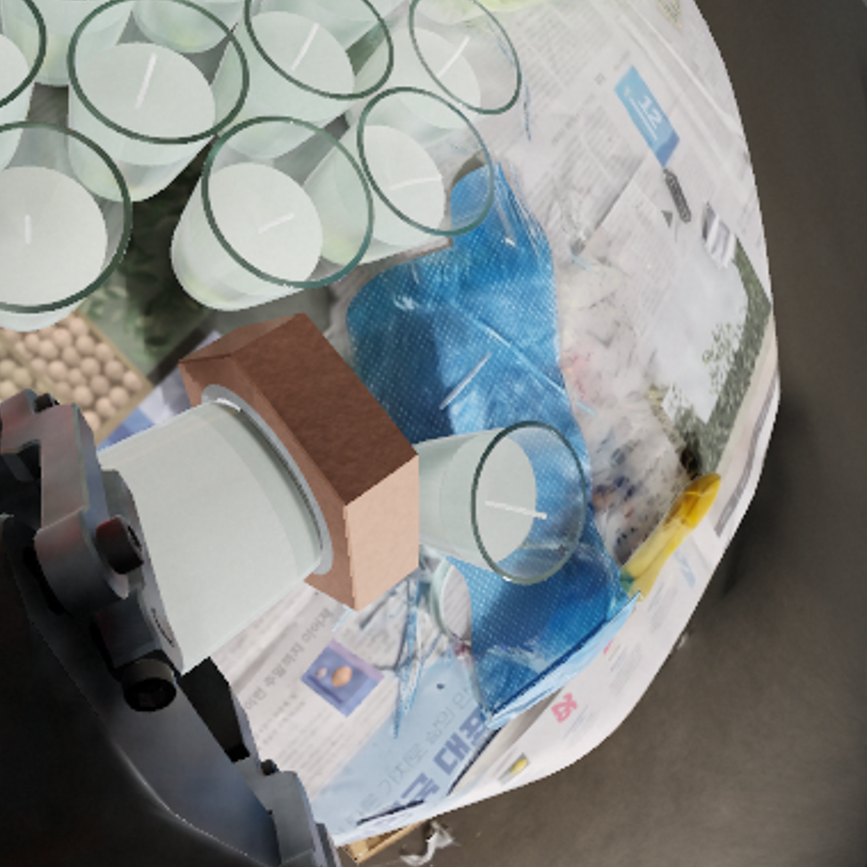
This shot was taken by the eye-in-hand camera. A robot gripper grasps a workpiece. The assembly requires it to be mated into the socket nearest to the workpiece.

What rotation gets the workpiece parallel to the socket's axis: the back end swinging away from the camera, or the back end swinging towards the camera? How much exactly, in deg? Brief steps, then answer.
If it were straight, the workpiece would be seen about 73° from end-on
It's seen about 74° from end-on
Its back end leans 74 - 73 = 1° away from the camera, so its leading end points towards the camera
=> towards, 1°
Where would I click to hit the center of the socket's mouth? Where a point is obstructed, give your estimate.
(263, 481)
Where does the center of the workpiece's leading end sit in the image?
(264, 483)
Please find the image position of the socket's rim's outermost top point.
(212, 403)
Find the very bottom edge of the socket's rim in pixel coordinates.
(313, 560)
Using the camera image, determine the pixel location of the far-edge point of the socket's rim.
(243, 494)
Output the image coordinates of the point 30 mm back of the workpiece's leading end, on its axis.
(170, 542)
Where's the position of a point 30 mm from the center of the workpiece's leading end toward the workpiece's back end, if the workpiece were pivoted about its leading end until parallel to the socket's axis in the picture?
(171, 542)
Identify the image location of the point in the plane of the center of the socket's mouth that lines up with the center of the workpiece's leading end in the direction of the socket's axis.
(292, 465)
